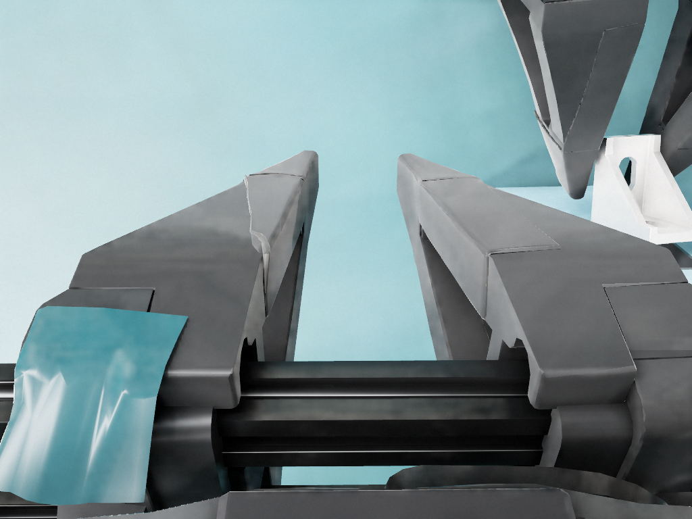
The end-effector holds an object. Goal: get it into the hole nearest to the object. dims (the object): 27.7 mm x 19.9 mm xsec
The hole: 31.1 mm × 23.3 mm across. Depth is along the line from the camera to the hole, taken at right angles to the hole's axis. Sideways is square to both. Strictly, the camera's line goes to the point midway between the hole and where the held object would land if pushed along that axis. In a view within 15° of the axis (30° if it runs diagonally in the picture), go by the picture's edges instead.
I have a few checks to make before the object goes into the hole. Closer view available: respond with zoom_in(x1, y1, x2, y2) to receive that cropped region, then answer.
zoom_in(442, 70, 692, 320)
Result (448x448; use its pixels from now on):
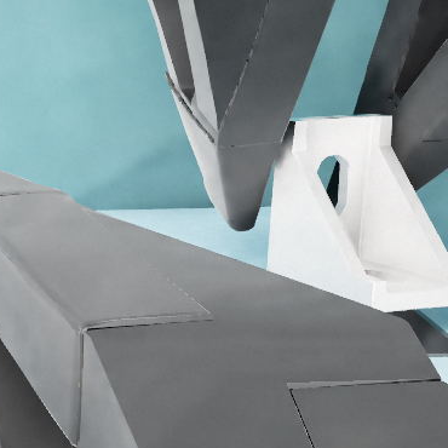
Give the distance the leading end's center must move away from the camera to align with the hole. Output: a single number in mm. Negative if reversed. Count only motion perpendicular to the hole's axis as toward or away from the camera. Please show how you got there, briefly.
Leading end at (366, 291), hole at (355, 318)
Gap along the axis ≈ 5.9 mm
Pushed straight in, it lands at (361, 324)
Its miss has a component of 4.8 px closer to the camera
Scale that way ≈ 2.02 px/mm
Offset = 4.8 / 2.02 = 2.4 mm
Final answer: 2.4
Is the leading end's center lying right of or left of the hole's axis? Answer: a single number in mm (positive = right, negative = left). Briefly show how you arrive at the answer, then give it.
Leading end at (366, 291), hole at (355, 318)
Gap along the axis ≈ 5.9 mm
Pushed straight in, it lands at (361, 324)
Its miss has a component of 6.9 px right
Scale that way ≈ 6.47 px/mm
Offset = 6.9 / 6.47 = 1.1 mm
Final answer: 1.1
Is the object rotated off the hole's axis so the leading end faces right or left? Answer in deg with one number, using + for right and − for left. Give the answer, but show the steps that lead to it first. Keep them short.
Leading end at (366, 291)
20 mm back along its center line: (376, 169)
If it were straight, that would be at (385, 172)
The difference has a component of 9.1 px left
At about 6.8 px/mm, that's 9.1 / 6.8 = 1.3 mm
Its rear end leans asin(1.3 / 20) = 4° that way, so its leading end points right
Final answer: 4
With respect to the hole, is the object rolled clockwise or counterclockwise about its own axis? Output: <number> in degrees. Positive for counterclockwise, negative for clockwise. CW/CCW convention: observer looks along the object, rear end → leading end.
13
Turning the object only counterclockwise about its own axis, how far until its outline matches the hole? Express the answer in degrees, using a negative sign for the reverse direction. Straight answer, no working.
-13
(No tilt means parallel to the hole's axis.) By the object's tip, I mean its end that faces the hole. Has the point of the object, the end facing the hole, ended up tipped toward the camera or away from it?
Toward the camera
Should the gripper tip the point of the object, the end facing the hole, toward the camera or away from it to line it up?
Away from it
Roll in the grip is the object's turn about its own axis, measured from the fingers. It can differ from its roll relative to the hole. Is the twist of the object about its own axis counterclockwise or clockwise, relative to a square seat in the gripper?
Counterclockwise
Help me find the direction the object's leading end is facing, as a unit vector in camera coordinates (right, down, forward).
[0.03, 0.97, 0.25]
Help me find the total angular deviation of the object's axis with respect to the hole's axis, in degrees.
8°
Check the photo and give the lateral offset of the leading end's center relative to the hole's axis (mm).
2.6 mm
